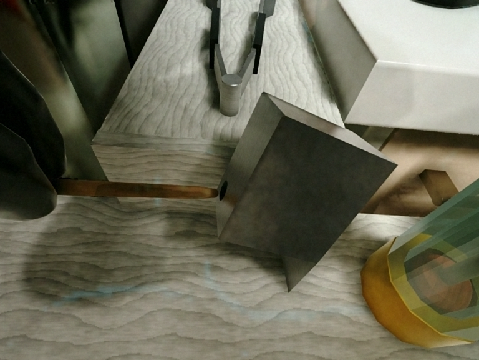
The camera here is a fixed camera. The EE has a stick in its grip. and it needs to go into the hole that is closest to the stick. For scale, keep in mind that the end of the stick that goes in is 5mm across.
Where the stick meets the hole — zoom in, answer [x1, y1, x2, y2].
[150, 130, 260, 240]
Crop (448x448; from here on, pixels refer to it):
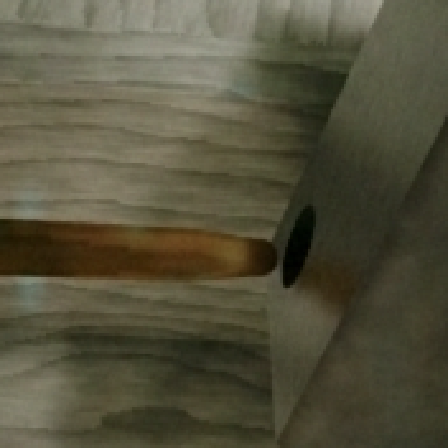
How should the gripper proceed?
Tilt the stick's back end 13 deg up in the image and 5 deg away from the camera, pivoting on its leading end. Move the stick 1.7 mm up in the image and 2.8 mm towards the camera. Then guide it straight in.
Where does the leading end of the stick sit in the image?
x=277, y=258
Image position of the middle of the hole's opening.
x=298, y=245
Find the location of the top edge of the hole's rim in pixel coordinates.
x=310, y=203
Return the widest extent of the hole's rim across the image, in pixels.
87
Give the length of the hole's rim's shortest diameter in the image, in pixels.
22
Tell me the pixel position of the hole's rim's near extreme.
x=309, y=248
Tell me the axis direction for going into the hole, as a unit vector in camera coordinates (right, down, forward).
[0.91, 0.29, 0.30]
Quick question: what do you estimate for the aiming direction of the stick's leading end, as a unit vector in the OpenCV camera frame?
[0.92, 0.06, 0.39]
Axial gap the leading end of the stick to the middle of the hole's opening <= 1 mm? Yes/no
yes
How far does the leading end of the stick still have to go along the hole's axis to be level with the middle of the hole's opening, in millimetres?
0.8 mm
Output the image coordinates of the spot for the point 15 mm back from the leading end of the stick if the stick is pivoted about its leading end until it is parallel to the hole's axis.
x=123, y=212
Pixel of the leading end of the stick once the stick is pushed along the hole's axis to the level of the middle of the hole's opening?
x=285, y=260
